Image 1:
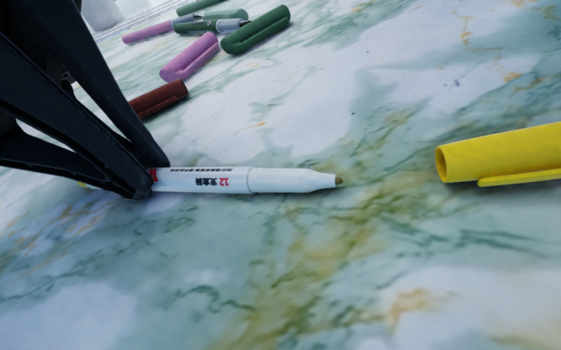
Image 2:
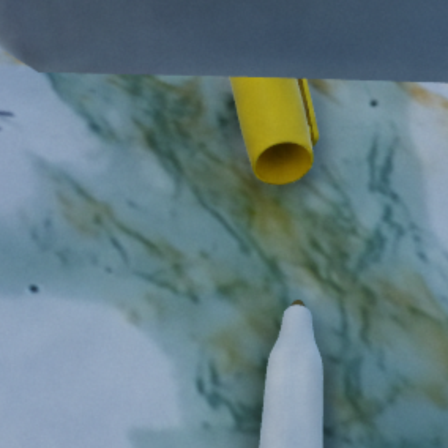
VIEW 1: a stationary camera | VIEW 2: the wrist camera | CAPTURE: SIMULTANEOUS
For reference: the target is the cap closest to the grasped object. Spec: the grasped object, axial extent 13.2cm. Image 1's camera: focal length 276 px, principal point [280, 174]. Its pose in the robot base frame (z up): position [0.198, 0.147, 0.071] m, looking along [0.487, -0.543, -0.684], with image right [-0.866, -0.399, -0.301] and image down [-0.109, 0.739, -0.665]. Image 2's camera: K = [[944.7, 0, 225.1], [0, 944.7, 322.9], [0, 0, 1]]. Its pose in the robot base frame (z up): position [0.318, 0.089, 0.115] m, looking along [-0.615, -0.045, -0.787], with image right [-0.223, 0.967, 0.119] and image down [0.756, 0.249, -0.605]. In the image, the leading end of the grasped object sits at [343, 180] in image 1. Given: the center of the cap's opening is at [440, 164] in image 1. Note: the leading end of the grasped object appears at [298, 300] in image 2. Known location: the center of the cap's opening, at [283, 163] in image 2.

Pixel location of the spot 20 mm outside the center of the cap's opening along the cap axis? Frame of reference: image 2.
[304, 253]

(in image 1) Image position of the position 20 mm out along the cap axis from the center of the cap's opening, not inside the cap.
[367, 176]

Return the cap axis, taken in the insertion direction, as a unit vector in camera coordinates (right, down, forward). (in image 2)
[-0.13, -0.80, 0.58]

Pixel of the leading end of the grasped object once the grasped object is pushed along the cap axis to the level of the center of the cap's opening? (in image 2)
[270, 174]

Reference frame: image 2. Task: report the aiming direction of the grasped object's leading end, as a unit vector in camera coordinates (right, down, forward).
[0.09, -0.79, 0.61]

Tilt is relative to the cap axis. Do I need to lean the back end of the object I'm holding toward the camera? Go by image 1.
Yes.

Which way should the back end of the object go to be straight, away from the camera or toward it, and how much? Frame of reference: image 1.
Toward the camera, 8 degrees.

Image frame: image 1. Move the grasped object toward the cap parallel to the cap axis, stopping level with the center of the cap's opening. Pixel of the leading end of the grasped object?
[438, 166]

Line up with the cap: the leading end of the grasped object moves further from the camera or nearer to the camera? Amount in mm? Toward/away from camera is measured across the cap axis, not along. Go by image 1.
Nearer, 3.1 mm

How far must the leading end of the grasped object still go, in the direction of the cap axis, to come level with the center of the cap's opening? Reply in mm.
27.4 mm

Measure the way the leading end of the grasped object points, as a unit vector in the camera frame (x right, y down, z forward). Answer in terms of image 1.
[0.91, 0.00, -0.41]
